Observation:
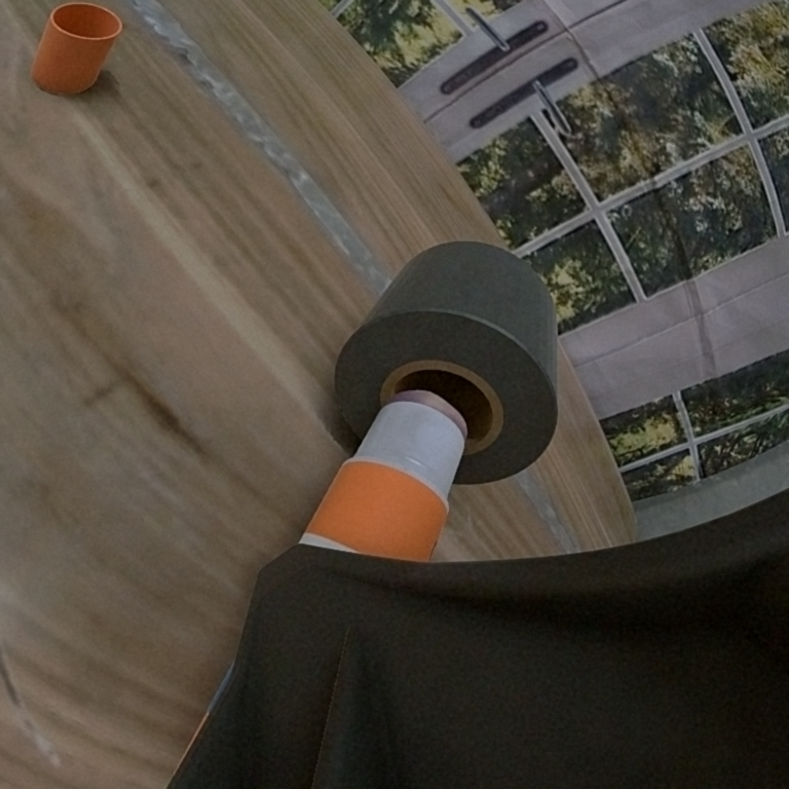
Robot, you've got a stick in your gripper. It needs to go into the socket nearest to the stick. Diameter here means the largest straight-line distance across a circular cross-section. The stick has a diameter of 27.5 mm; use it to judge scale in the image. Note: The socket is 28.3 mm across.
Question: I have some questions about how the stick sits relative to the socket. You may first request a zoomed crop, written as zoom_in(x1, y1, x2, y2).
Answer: zoom_in(290, 330, 610, 650)
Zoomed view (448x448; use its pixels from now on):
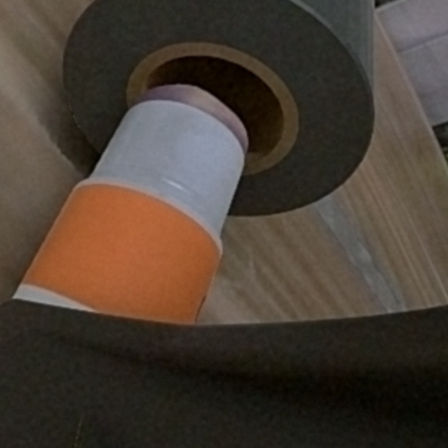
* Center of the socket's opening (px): (210, 115)
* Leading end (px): (192, 122)
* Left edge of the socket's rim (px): (140, 90)
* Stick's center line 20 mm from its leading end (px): (154, 207)
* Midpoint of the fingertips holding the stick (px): (57, 363)
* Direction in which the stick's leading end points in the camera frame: [0.37, -0.70, 0.61]
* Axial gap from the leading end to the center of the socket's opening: 1.0 mm
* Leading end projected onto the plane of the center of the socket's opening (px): (193, 119)
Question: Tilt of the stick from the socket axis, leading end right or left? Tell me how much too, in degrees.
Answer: 2.8 deg right
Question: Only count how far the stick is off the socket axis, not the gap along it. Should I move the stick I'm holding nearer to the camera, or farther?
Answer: I should move it nearer.
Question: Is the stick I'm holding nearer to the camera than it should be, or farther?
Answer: It's farther than it should be.
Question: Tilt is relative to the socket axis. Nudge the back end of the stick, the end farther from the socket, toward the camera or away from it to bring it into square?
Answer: Toward the camera
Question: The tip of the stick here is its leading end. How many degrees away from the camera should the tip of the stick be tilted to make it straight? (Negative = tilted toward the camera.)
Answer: 7.2°
